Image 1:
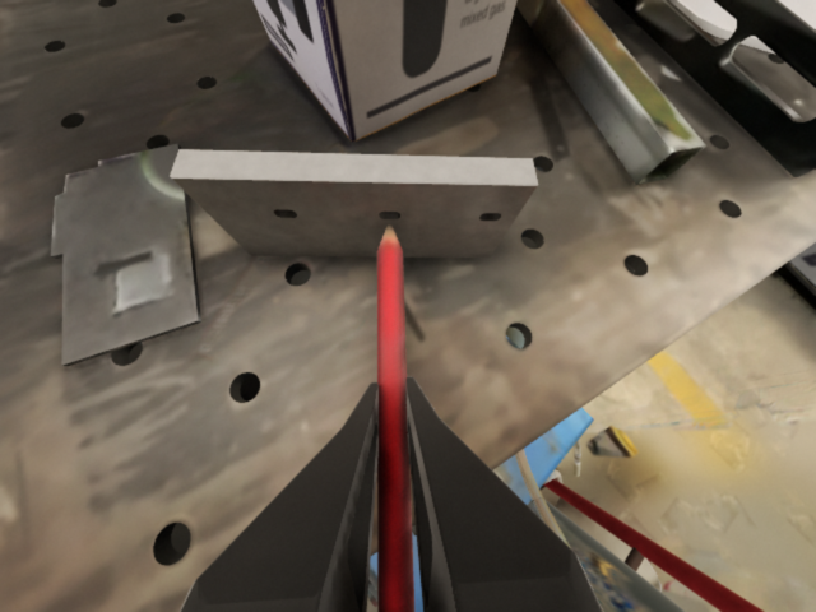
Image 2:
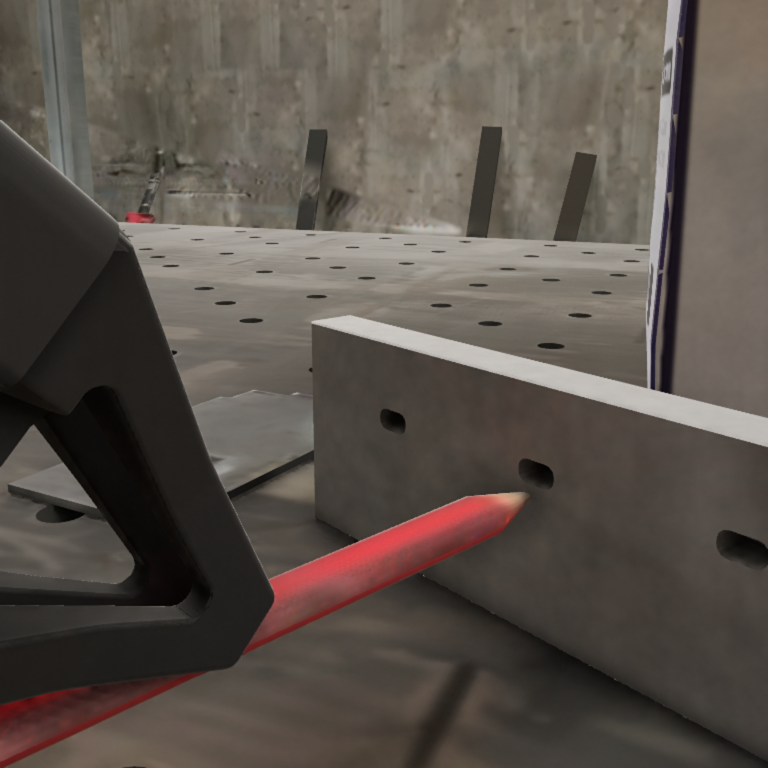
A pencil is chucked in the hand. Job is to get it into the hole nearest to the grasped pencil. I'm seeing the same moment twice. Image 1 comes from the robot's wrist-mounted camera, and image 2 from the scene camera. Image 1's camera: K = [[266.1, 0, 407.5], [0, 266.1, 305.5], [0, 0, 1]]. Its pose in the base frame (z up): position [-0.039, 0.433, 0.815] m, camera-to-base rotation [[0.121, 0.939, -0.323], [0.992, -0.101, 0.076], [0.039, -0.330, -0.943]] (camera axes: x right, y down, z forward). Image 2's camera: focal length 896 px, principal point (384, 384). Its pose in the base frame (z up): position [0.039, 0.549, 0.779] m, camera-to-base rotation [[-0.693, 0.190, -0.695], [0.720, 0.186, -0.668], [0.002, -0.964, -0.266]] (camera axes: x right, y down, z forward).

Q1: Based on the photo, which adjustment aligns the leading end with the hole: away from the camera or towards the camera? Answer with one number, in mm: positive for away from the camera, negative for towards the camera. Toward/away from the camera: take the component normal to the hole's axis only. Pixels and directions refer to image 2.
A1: -3
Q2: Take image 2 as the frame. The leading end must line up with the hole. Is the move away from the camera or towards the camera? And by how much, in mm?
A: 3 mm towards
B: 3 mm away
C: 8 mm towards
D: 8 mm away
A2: A
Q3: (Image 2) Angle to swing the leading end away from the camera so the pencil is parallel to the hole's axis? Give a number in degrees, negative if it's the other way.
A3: 0
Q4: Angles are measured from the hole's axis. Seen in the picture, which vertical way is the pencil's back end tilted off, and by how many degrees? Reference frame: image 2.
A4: Down, 3°
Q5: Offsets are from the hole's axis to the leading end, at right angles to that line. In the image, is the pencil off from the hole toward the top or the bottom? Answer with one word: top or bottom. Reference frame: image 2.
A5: bottom
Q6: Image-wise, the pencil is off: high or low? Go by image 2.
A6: Low
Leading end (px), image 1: (389, 226)
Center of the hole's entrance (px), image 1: (389, 215)
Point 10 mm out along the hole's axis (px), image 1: (389, 232)
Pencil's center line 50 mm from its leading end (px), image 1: (391, 320)
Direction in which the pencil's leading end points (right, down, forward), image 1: [-0.04, -0.96, 0.29]
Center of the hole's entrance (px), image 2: (535, 474)
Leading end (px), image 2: (525, 495)
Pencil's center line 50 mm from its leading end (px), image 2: (361, 568)
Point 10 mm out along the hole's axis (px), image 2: (506, 484)
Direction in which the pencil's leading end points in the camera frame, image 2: [0.75, -0.21, 0.63]
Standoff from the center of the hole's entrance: 3 mm
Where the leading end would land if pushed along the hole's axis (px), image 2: (534, 492)
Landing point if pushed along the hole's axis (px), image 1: (389, 221)
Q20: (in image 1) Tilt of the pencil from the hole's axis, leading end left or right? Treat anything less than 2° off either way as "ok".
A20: ok
